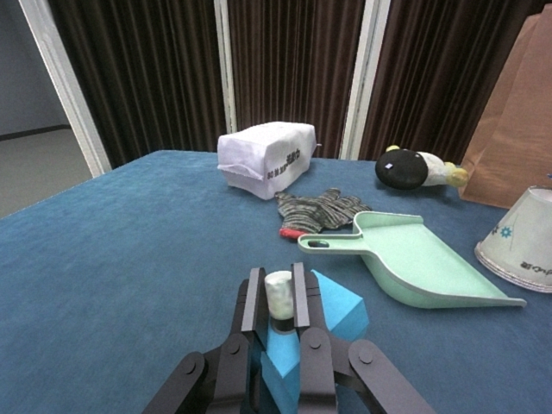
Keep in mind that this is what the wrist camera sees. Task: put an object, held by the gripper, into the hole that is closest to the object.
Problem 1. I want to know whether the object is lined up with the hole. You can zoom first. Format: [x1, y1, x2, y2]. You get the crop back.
[220, 240, 320, 340]
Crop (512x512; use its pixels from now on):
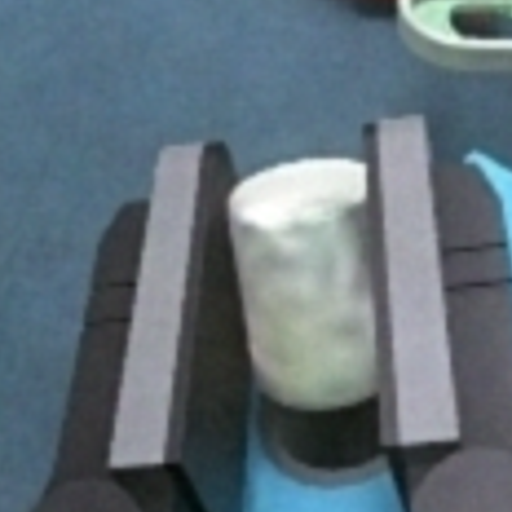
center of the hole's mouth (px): [348, 397]
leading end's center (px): [332, 369]
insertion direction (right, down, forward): [0.33, 0.88, 0.35]
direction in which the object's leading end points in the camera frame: [0.16, 0.99, 0.04]
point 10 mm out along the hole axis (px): [320, 334]
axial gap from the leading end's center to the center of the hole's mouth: 0.005 m
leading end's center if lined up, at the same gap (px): [334, 365]

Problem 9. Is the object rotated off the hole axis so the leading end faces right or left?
left

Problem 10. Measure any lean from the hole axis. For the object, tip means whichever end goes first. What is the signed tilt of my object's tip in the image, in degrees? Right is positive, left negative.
-14°

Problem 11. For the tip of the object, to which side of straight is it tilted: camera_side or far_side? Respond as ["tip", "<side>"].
["tip", "camera_side"]

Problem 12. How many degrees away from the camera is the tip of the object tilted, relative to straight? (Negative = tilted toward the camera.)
-16°
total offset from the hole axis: 0.000 m
